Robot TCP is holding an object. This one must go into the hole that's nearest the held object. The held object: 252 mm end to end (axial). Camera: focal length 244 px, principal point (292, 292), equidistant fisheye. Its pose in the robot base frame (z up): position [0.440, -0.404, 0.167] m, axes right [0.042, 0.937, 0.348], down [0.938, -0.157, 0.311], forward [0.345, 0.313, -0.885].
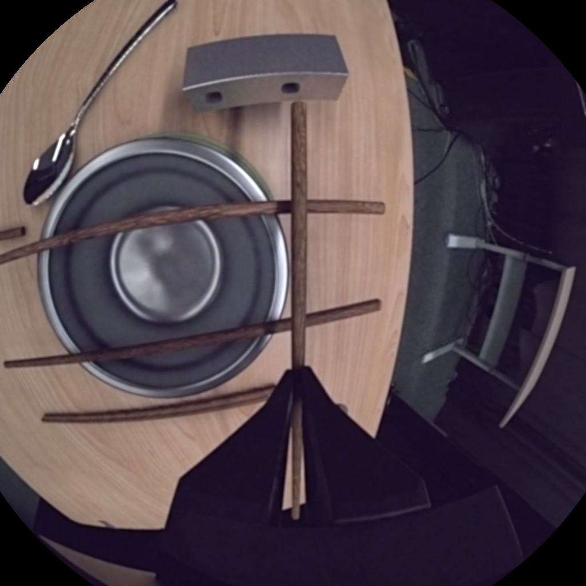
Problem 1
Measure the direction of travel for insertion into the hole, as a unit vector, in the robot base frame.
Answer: [-0.97, 0.00, -0.23]
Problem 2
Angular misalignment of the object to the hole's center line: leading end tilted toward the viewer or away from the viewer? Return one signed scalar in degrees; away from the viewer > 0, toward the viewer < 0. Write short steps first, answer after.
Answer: If it were straight, the object would be seen about 54° from end-on
It's seen about 53° from end-on
Its back end leans 54 - 53 = 1° toward the viewer, so its leading end points away from the viewer
Answer: 1
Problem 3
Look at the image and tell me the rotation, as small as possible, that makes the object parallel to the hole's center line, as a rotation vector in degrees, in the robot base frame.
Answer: [-2, -2, 7]
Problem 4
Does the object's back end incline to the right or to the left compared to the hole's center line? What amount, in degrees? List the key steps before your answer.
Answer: Leading end at (298, 104)
50 mm back along its center line: (298, 200)
If it were straight, that would be at (313, 200)
The difference has a component of 14.3 px to the left
At about 2.37 px/mm, that's 14.3 / 2.37 = 6.0 mm
Its back end leans asin(6.0 / 50) = 7° that way, so its leading end points to the right
Answer: 7° left
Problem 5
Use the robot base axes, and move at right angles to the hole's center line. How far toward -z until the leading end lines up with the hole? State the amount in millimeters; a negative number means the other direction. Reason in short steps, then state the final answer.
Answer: Move to the right ≈ -2.3 mm, along [-0.10, 0.91, 0.41]
Move away from the viewer ≈ -0.1 mm, along [0.20, 0.42, -0.88]
z: -2.3 × 0.41 + -0.1 × -0.88 = -0.9 mm
Answer: 0.9
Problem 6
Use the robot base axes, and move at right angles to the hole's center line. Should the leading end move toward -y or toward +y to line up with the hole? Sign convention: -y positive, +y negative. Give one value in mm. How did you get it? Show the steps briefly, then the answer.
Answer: Move to the right ≈ -2.3 mm, along [-0.10, 0.91, 0.41]
Move away from the viewer ≈ -0.1 mm, along [0.20, 0.42, -0.88]
y: -2.3 × 0.91 + -0.1 × 0.42 = -2.1 mm
Answer: 2.1
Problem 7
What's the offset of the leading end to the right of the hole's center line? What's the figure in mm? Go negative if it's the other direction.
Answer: 2.3
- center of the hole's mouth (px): (290, 88)
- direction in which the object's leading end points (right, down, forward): [0.00, -0.99, -0.13]
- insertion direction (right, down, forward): [-0.12, -0.98, -0.14]
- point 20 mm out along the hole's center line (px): (295, 118)
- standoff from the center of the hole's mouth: 11.8 mm
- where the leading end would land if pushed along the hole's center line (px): (295, 87)
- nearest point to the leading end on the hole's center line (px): (293, 105)
